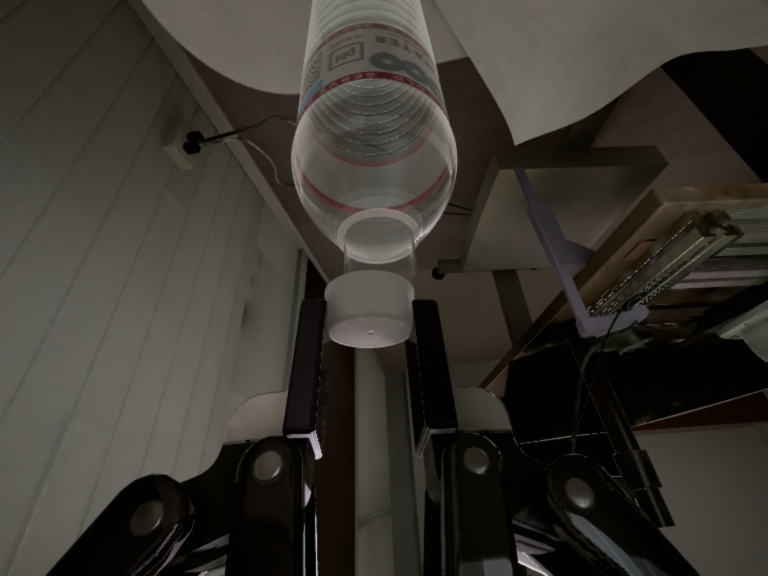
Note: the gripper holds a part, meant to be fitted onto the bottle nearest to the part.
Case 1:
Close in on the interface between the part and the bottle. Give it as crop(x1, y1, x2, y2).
crop(250, 160, 460, 370)
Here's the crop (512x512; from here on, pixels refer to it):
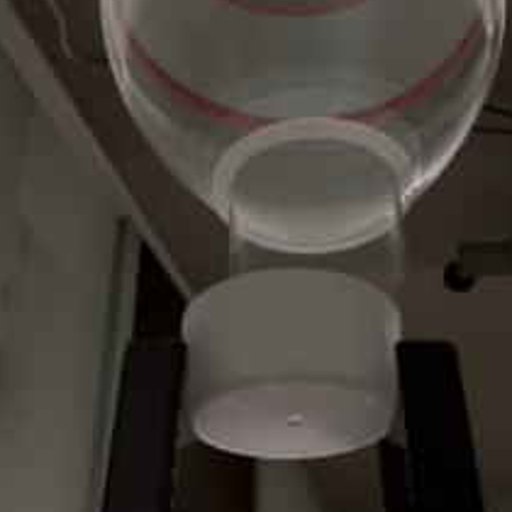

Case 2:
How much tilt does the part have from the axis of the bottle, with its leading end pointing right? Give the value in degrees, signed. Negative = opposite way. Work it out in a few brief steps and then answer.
Leading end at [292, 327]
10 mm back along its center line: [293, 400]
If it were straight, that would be at [294, 399]
The difference has a component of 0.7 px left
At about 8.29 px/mm, that's 0.7 / 8.29 = 0.1 mm
Its rear end leans asin(0.1 / 10) = 1° that way, so its leading end points right
Answer: 1

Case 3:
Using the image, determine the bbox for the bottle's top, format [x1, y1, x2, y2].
[211, 124, 416, 256]

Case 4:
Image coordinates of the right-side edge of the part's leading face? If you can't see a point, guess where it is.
[399, 324]

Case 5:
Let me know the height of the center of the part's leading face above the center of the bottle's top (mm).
21.2 mm

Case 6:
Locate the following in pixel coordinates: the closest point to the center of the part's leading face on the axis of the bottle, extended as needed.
[320, 327]

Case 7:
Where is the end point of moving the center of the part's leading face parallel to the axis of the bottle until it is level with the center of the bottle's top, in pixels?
[288, 197]

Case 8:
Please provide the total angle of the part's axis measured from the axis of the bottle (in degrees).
1°

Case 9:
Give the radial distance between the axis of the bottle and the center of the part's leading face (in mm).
3.6 mm
